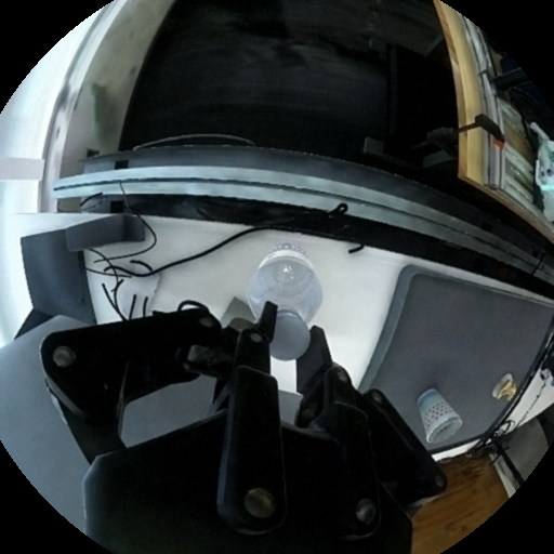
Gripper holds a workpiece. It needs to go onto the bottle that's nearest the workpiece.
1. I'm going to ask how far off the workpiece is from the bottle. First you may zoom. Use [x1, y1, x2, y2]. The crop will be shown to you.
[220, 250, 330, 360]
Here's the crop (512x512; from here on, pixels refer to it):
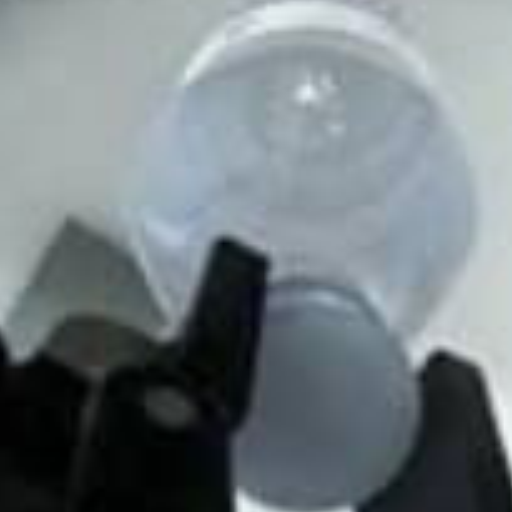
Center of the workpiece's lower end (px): (295,381)
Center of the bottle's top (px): (299,290)
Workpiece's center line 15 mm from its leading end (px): (312,411)
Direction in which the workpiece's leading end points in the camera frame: [-0.10, 0.01, 0.99]
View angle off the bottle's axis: 24.7 degrees
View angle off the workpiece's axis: 15.5 degrees
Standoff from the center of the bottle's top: 0.0316 m
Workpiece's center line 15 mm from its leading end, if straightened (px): (291,444)
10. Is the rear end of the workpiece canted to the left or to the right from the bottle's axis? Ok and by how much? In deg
Right, 8.3 degrees
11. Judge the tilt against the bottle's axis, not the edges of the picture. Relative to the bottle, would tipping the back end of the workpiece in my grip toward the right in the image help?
No
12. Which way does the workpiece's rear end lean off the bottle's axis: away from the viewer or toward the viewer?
Toward
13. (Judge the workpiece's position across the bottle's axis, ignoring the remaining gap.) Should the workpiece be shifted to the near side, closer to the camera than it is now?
No
